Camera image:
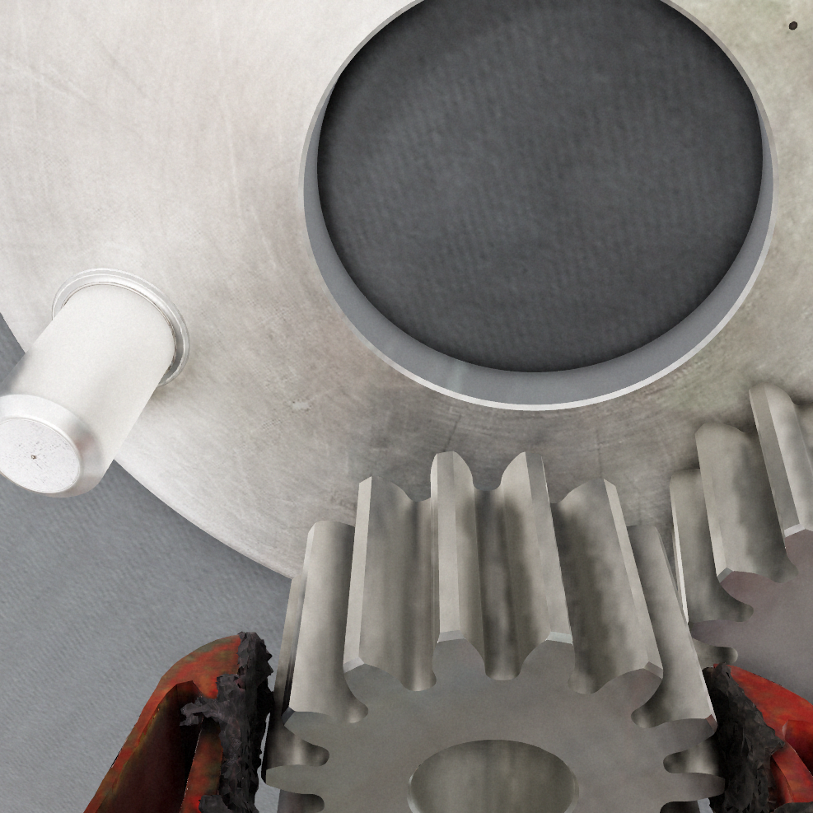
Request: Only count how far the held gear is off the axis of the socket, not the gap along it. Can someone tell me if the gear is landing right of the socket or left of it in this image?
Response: It's landing left of it.
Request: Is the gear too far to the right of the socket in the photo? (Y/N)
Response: N
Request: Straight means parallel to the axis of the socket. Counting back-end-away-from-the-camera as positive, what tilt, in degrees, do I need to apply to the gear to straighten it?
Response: 3 degrees
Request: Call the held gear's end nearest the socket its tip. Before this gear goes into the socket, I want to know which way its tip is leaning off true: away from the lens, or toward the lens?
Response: Away from the lens
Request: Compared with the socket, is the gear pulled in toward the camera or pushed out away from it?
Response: Pushed out
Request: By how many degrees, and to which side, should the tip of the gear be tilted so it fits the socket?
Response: 7° to the right
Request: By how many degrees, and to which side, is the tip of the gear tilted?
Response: 7° to the left
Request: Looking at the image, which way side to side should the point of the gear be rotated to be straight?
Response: Right
